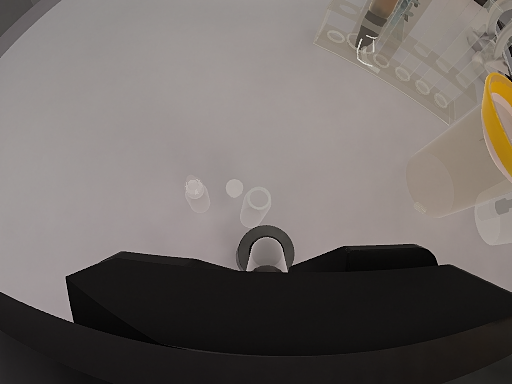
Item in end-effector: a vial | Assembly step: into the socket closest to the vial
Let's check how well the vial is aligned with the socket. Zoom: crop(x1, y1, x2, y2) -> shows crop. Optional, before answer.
crop(210, 210, 310, 310)
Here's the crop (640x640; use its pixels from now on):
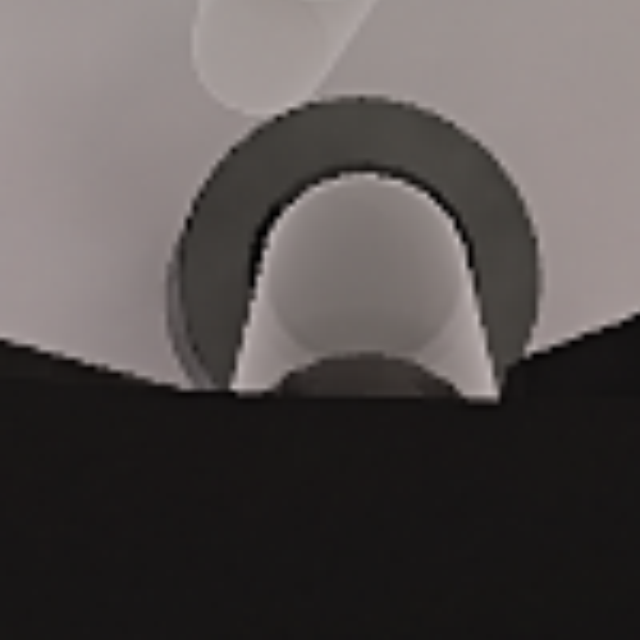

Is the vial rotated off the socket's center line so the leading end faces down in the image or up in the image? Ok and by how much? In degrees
19 deg up

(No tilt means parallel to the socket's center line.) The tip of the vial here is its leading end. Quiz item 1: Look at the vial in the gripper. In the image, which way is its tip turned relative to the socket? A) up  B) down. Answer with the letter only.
A

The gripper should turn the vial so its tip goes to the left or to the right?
So the tip goes to the left.

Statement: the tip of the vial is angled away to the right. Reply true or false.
true

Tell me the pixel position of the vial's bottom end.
(364, 270)

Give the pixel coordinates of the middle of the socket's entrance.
(363, 276)

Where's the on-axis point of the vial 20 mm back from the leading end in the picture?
(363, 326)

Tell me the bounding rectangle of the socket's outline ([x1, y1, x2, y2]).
[248, 163, 476, 391]

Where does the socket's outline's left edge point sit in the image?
(246, 275)

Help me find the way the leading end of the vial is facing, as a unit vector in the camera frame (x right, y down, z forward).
[0.04, -0.03, 1.00]

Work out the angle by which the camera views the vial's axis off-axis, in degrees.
15

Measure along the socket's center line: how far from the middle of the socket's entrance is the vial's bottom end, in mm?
Hard to tell from nearly end-on: about 0 to 17 mm. A look from the side would help.

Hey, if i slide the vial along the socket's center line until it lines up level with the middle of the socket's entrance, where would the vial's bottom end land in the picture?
(359, 272)

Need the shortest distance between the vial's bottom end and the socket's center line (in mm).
0.6
